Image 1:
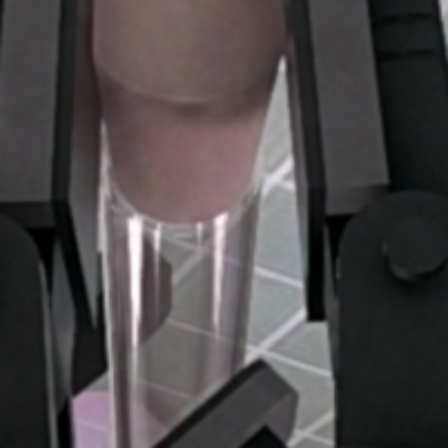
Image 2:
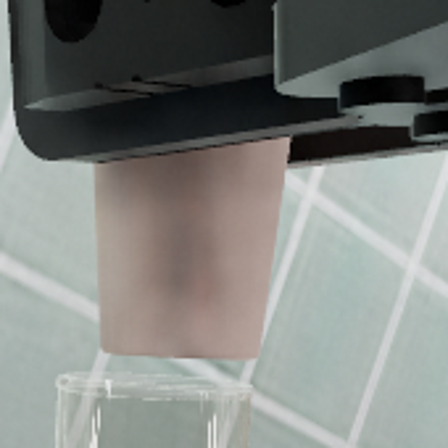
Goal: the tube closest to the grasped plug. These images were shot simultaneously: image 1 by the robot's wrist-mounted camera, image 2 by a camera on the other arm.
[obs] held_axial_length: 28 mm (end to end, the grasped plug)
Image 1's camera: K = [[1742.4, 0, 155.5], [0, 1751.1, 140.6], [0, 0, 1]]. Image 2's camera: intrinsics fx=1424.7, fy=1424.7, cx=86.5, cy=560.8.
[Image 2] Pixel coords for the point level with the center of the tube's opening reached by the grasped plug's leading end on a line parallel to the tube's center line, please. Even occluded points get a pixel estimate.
(177, 382)
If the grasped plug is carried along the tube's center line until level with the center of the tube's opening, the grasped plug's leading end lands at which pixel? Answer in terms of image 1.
(182, 177)
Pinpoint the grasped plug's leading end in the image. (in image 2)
(179, 356)
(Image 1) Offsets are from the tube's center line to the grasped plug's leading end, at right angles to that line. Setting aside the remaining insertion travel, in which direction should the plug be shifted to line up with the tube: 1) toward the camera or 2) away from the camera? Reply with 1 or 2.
2
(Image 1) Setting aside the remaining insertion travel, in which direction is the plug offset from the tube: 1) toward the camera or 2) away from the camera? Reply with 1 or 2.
1
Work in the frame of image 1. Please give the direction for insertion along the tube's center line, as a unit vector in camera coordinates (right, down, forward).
[0.00, 0.52, 0.85]
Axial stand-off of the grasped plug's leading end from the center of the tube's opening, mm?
2.5 mm
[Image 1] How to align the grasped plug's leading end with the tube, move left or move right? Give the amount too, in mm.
0.3 mm left
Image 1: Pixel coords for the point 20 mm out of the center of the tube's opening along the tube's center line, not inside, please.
(182, 55)
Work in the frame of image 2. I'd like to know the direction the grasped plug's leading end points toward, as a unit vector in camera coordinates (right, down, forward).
[-0.04, 0.99, 0.17]
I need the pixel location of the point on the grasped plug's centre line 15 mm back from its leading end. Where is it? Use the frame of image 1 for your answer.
(184, 90)
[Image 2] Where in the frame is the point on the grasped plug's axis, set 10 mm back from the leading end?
(184, 250)
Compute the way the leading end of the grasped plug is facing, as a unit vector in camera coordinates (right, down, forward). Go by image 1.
[0.00, 0.53, 0.85]
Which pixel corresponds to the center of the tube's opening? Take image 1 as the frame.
(180, 156)
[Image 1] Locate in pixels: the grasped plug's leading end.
(182, 166)
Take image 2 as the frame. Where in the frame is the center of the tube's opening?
(155, 380)
